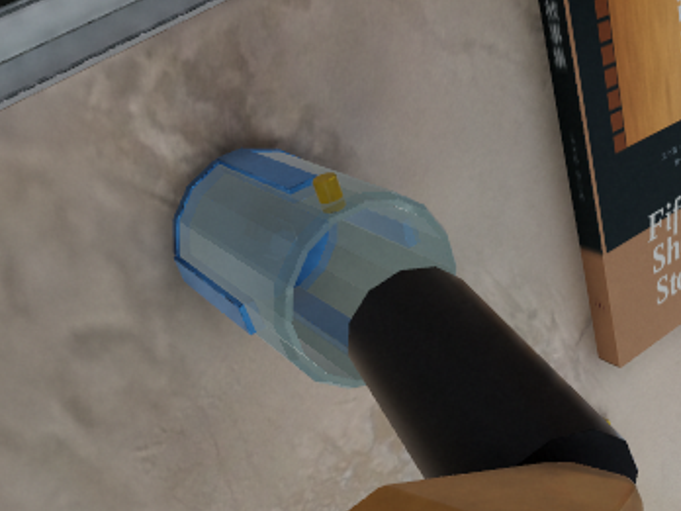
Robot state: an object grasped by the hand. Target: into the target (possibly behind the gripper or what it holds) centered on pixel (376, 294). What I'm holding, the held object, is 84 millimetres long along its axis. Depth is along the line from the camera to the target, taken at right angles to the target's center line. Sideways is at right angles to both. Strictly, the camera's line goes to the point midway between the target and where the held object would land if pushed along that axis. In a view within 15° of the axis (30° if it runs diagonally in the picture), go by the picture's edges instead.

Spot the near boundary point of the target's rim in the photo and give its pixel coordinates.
(306, 254)
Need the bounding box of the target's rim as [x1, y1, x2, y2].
[292, 207, 450, 380]
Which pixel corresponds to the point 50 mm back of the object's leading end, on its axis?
(511, 451)
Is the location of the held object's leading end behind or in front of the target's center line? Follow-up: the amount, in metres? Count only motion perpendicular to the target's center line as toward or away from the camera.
Behind, 0.0020 m
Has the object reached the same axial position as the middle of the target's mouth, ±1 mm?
No
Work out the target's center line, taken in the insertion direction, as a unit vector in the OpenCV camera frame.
[-0.64, -0.22, 0.73]
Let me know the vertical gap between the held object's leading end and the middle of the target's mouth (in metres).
0.0173 m
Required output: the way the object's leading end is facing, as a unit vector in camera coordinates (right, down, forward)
[-0.48, -0.37, 0.80]
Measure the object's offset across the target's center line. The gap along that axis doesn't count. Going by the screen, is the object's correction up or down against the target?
The correction is up on the screen.
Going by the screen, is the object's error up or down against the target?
The error is down on the screen.
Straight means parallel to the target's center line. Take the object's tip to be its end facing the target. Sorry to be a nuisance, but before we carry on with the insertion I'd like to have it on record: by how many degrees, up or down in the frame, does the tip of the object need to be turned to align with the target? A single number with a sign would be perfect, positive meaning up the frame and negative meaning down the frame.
-12°
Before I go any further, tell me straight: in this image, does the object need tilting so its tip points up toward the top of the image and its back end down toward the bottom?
No
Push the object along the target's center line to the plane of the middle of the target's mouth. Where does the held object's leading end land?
(376, 307)
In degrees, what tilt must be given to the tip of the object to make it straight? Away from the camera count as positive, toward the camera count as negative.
-4°
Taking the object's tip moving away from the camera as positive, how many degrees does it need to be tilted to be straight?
-4°
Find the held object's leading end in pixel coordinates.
(413, 328)
